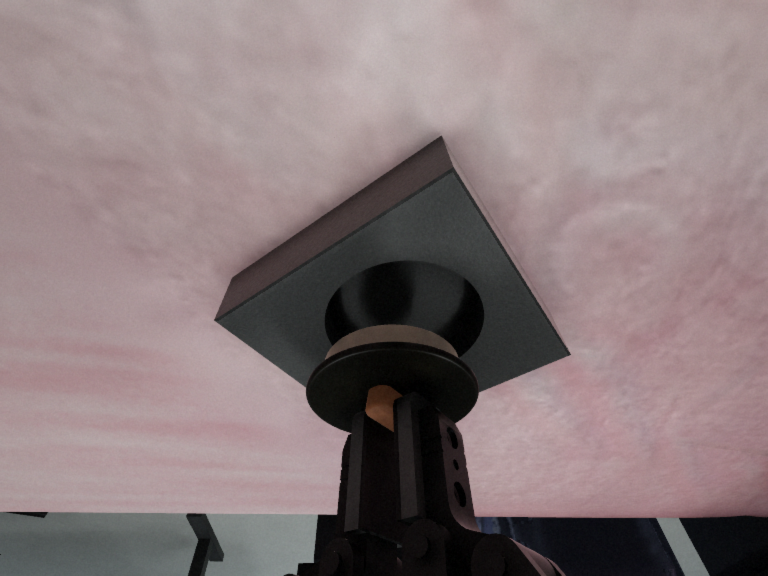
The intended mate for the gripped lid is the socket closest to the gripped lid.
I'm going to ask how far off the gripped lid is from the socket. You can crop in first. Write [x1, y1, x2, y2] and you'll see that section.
[230, 190, 570, 530]
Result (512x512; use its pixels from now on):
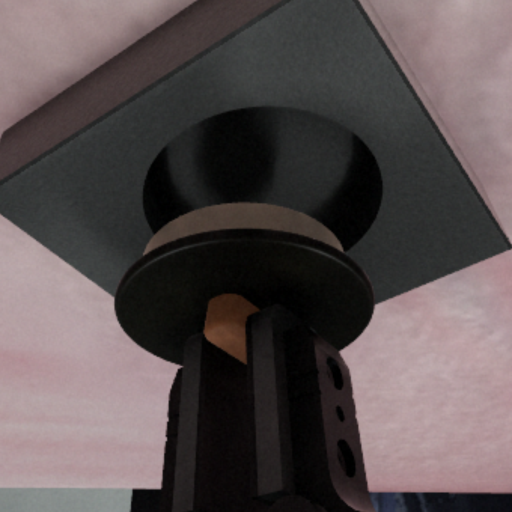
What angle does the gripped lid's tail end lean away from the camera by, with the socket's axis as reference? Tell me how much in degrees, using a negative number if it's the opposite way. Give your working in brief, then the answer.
Leading end at (243, 266)
20 mm back along its center line: (244, 342)
If it were straight, that would be at (246, 337)
The difference has a component of 4.6 px away from the camera
At about 2.62 px/mm, that's 4.6 / 2.62 = 1.8 mm
Its tail end leans asin(1.8 / 20) = 5° that way, so its leading end points towards the camera
So: 5
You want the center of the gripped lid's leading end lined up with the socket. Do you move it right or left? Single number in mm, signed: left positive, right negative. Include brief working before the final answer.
Leading end at (243, 266), socket at (262, 203)
Gap along the axis ≈ 14.6 mm
Pushed straight in, it lands at (241, 222)
Its miss has a component of 22.4 px left
Scale that way ≈ 3.87 px/mm
Offset = 22.4 / 3.87 = 5.8 mm
So: -5.8
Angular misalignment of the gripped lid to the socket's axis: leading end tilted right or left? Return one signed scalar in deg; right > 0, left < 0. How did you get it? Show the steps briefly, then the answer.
Leading end at (243, 266)
20 mm back along its center line: (244, 342)
If it were straight, that would be at (246, 337)
The difference has a component of 2.6 px left
At about 4.56 px/mm, that's 2.6 / 4.56 = 0.6 mm
Its tail end leans asin(0.6 / 20) = 2° that way, so its leading end points right
So: 2
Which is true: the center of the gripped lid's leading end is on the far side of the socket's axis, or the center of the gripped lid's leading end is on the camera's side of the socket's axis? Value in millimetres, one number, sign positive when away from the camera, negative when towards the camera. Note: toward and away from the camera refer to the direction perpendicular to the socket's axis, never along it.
6.5
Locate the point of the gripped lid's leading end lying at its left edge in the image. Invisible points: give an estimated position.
(143, 270)
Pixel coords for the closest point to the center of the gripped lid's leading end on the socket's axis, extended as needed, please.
(266, 246)
